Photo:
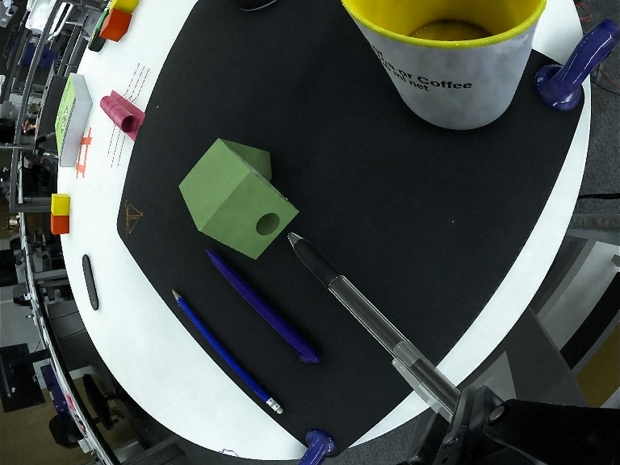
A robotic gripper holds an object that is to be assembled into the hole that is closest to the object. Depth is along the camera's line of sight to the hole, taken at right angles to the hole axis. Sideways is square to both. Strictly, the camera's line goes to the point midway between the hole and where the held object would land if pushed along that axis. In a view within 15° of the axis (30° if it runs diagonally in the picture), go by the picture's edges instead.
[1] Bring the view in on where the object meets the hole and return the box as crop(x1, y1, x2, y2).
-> crop(240, 180, 340, 280)
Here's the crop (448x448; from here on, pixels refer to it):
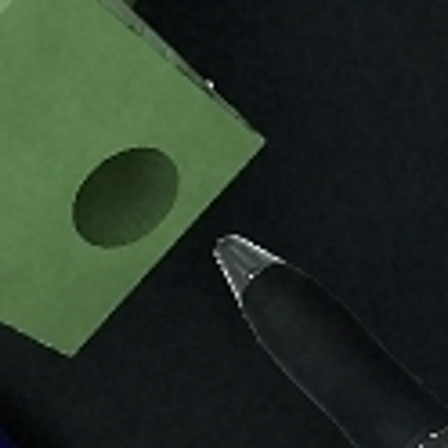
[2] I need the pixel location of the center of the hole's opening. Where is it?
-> (126, 198)
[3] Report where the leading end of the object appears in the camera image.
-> (225, 244)
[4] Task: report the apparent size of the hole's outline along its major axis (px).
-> 119 px
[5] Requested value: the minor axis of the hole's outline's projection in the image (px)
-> 85 px
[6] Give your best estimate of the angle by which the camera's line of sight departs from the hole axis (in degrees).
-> 45°
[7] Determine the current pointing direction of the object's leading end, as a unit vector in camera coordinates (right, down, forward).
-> [-0.60, -0.59, 0.55]
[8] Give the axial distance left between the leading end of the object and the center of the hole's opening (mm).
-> 13.7 mm
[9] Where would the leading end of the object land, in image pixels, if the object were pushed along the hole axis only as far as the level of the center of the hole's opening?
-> (174, 186)
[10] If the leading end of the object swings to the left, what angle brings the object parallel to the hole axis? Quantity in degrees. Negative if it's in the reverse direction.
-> -1
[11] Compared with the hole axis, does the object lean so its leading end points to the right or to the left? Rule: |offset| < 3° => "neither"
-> neither
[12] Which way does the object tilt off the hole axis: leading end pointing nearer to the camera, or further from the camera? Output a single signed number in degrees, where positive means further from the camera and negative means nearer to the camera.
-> -5
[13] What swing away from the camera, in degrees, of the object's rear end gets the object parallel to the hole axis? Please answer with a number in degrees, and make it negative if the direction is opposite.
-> -5
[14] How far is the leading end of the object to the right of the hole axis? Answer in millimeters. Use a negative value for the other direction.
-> 5.8
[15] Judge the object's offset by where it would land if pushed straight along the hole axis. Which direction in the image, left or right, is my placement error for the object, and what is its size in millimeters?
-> Right, 5.8 mm
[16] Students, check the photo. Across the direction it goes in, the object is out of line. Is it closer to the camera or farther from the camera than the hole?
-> Farther
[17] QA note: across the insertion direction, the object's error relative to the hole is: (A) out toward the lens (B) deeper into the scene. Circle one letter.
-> B
